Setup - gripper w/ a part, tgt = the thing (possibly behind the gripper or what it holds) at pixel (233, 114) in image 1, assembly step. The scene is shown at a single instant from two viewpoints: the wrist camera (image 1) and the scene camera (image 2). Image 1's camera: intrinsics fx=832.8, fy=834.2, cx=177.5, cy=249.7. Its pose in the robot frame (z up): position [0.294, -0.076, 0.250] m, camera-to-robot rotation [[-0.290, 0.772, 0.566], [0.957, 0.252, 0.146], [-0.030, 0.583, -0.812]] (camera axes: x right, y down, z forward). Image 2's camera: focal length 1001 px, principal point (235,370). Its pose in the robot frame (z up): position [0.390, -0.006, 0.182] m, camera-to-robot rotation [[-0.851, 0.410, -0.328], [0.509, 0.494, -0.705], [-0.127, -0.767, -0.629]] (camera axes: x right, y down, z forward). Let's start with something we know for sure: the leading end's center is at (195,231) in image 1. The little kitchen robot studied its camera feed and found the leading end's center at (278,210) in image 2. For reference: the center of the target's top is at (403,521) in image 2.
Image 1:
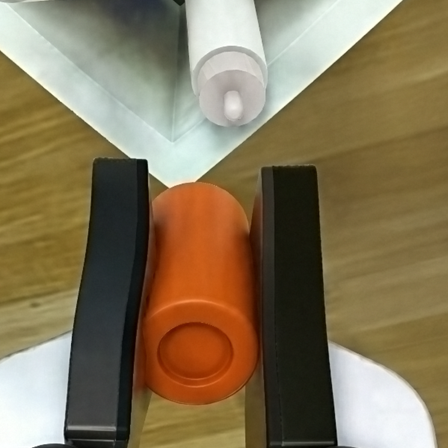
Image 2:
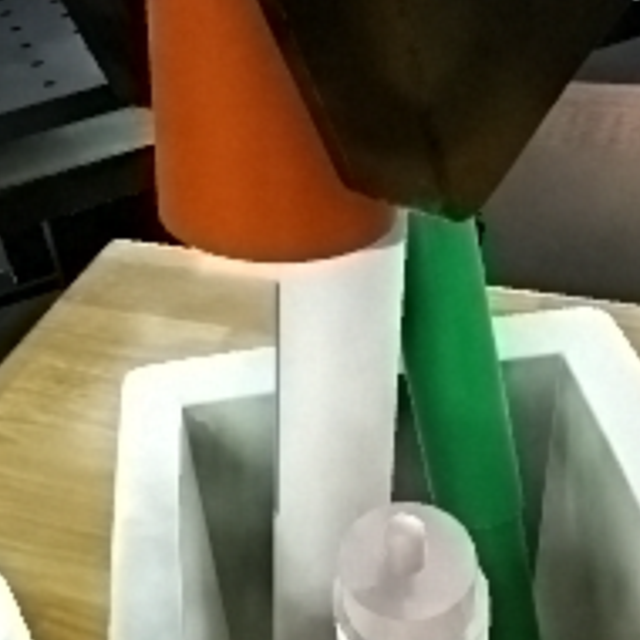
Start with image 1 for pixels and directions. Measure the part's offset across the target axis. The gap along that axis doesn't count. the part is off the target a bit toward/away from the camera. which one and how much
away, 3.9 mm
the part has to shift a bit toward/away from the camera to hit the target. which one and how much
toward, 3.9 mm
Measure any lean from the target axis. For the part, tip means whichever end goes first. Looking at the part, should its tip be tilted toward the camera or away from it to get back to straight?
toward
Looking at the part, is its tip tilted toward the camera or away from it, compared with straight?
away
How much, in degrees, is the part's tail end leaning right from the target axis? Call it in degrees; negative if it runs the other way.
1
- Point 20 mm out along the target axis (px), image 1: (237,172)
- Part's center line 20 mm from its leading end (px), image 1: (195,298)
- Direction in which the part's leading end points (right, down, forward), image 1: [0.02, -0.45, 0.89]
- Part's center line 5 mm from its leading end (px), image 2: (279,138)
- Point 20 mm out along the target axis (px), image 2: (397,333)
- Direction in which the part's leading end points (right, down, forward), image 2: [0.01, 0.84, 0.55]
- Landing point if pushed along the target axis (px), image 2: (314,518)
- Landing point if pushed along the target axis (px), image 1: (197,134)
